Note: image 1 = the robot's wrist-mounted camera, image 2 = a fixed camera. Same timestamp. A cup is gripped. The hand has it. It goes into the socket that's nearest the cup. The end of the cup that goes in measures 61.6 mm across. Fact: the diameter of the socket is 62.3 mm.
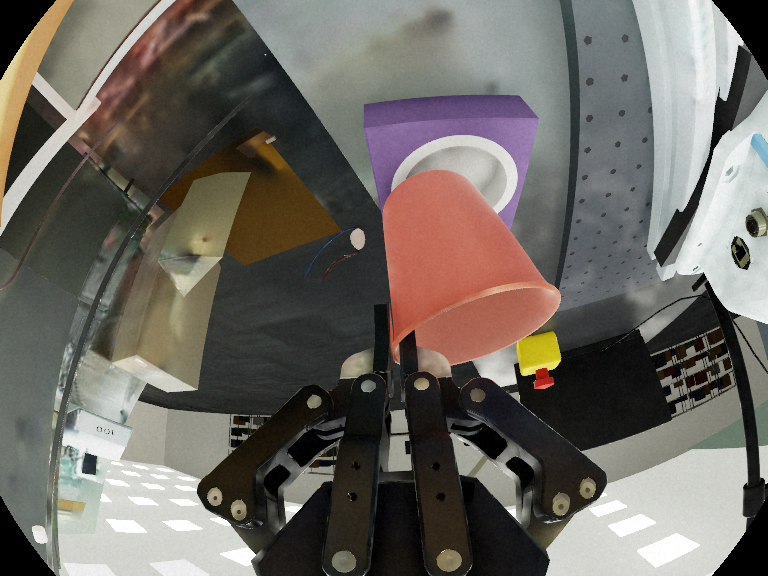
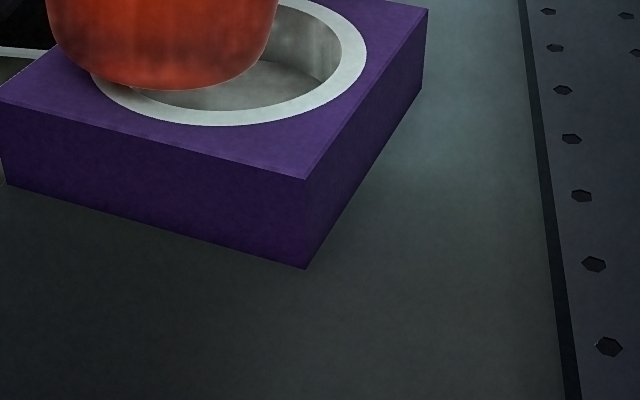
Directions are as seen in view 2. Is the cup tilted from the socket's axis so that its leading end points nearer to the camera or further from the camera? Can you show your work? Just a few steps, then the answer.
Leading end at [160, 35]
10 mm back along its center line: [162, 2]
If it were straight, that would be at [157, 1]
The difference has a component of 0.9 px nearer to the camera
At about 1.67 px/mm, that's 0.9 / 1.67 = 0.5 mm
Its tail end leans asin(0.5 / 10) = 3° that way, so its leading end points further from the camera
Final answer: Further

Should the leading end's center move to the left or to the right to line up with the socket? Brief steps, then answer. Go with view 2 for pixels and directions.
Leading end at [160, 35], socket at [228, 50]
Gap along the axis ≈ 4.6 mm
Pushed straight in, it lands at [162, 50]
Its miss has a component of 66.2 px to the left
Scale that way ≈ 3.67 px/mm
Offset = 66.2 / 3.67 = 18.0 mm
Final answer: Right

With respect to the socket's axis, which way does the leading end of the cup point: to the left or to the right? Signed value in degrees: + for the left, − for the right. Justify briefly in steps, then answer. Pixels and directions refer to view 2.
Leading end at [160, 35]
10 mm back along its center line: [162, 2]
If it were straight, that would be at [157, 1]
The difference has a component of 5.2 px to the right
At about 3.83 px/mm, that's 5.2 / 3.83 = 1.4 mm
Its tail end leans asin(1.4 / 10) = 8° that way, so its leading end points to the left
Final answer: 8

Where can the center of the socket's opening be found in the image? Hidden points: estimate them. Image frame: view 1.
[456, 189]

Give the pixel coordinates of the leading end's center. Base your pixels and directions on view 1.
[429, 206]

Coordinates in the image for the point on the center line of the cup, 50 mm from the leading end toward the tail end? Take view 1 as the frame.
[457, 275]

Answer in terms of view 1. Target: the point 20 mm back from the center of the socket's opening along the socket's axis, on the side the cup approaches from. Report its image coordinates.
[463, 214]

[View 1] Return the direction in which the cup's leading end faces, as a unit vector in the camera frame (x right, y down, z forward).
[-0.19, -0.83, 0.52]

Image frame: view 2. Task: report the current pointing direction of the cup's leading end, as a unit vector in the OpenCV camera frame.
[-0.15, 0.76, 0.63]

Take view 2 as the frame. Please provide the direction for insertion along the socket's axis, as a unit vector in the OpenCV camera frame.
[-0.01, 0.79, 0.61]

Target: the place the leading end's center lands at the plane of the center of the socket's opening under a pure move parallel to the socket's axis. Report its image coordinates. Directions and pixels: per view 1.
[428, 201]
